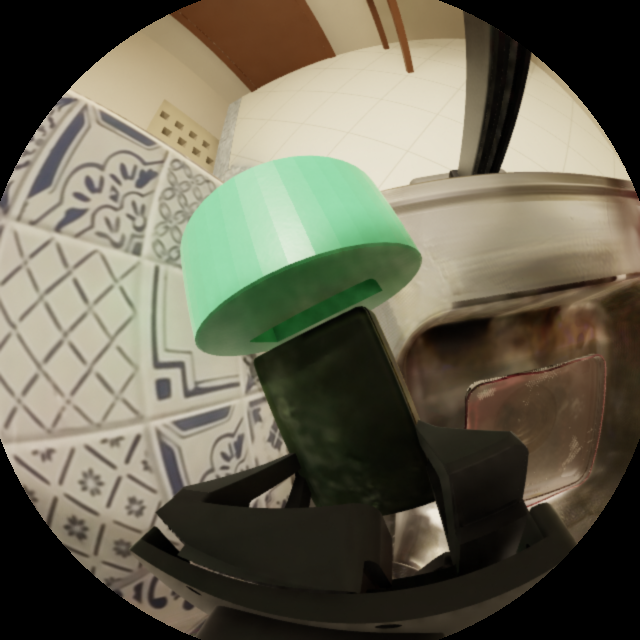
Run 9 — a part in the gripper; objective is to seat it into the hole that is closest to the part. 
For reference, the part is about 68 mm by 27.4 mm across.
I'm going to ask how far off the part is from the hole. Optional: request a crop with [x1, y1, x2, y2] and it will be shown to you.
[150, 190, 540, 580]
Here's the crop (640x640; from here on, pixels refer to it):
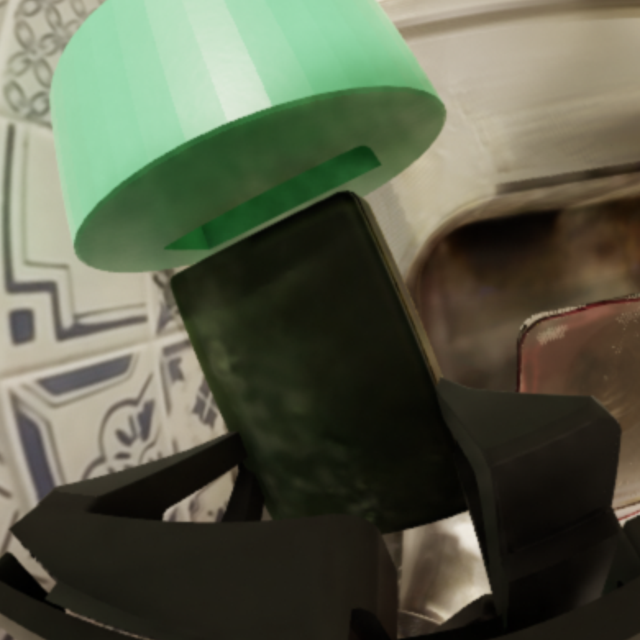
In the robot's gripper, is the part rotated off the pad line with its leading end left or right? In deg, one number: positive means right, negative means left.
-5
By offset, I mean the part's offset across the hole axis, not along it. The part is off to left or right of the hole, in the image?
Left
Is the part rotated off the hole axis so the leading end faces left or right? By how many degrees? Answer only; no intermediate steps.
left, 1 degree
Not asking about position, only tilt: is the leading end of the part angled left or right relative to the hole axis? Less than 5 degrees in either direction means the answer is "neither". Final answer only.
neither
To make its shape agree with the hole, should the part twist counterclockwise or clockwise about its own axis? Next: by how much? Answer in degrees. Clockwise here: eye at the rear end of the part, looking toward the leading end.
0 degrees
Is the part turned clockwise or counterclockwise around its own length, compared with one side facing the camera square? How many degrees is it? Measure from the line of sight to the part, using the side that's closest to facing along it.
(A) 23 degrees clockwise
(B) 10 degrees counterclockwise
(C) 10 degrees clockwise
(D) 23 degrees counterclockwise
D
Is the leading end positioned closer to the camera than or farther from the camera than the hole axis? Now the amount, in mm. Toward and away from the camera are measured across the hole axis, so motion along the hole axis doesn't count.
farther, 2.1 mm
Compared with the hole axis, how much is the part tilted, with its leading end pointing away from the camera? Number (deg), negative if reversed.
0
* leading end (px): (261, 236)
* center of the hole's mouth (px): (270, 206)
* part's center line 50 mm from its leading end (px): (321, 380)
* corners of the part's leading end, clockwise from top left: (161, 276), (343, 183), (361, 194), (205, 271)
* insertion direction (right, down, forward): [-0.36, -0.90, 0.22]
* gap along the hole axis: 7.6 mm
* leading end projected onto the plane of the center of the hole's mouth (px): (253, 214)
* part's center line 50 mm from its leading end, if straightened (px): (318, 381)
